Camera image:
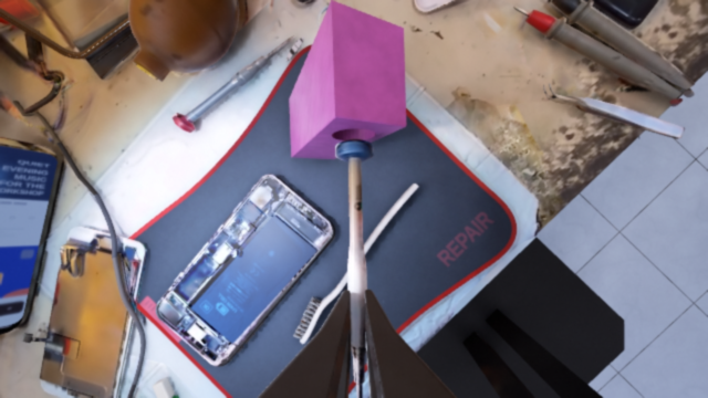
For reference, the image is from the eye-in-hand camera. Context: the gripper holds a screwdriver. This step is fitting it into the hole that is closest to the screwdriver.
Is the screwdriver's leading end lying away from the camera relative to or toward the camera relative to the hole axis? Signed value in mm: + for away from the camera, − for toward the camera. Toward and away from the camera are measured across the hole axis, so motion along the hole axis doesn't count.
-3.1
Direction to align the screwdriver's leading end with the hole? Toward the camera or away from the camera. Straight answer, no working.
Away
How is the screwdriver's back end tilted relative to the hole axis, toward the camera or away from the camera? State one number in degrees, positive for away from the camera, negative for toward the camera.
-7
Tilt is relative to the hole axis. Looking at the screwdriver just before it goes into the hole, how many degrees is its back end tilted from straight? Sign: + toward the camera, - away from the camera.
+7°
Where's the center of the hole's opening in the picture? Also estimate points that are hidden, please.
[353, 135]
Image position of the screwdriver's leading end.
[354, 143]
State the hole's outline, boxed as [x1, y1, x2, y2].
[331, 128, 375, 140]
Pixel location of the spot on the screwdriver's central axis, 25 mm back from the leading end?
[355, 193]
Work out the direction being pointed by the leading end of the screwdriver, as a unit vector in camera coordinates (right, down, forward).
[-0.01, -0.99, 0.11]
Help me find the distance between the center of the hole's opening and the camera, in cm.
11.6 cm
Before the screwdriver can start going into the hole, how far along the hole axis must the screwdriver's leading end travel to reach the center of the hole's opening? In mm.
4.7 mm
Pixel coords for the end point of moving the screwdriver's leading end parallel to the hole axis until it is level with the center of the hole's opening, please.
[354, 133]
